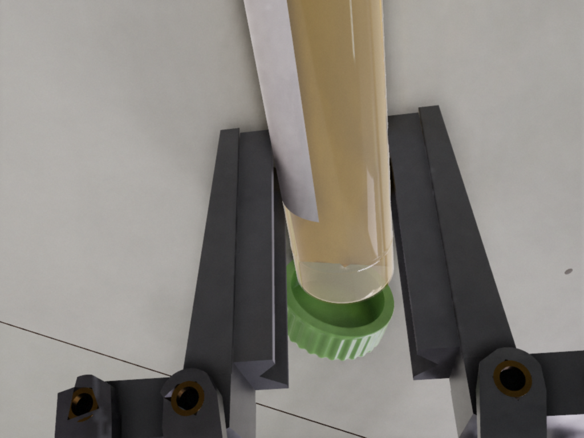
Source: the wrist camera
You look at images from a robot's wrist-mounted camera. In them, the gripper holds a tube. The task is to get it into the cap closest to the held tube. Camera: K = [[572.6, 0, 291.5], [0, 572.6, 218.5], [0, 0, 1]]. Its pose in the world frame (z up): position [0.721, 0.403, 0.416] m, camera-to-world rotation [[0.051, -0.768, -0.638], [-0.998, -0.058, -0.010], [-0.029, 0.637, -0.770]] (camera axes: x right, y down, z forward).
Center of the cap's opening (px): x=337, y=290
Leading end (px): x=344, y=268
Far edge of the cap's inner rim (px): x=348, y=261
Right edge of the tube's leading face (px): x=393, y=274
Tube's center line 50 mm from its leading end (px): x=326, y=113
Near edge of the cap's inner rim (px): x=326, y=324
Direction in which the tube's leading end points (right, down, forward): [0.14, 0.76, 0.63]
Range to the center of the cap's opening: 17.0 cm
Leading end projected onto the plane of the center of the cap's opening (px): x=336, y=291

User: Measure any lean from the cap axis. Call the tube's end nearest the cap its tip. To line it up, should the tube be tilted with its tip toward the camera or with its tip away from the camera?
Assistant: Tilt it 7° with its tip toward the camera.

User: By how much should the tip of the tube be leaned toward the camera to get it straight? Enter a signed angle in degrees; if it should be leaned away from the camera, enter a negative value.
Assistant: 7°

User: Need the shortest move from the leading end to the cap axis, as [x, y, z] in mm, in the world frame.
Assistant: [-0.1, -0.4, -0.3]

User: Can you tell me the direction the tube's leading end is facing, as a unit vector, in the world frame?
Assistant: [-0.98, -0.19, -0.01]

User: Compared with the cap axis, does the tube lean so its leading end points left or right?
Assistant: Right

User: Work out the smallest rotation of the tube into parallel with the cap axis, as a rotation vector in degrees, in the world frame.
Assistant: [0, 2, -19]
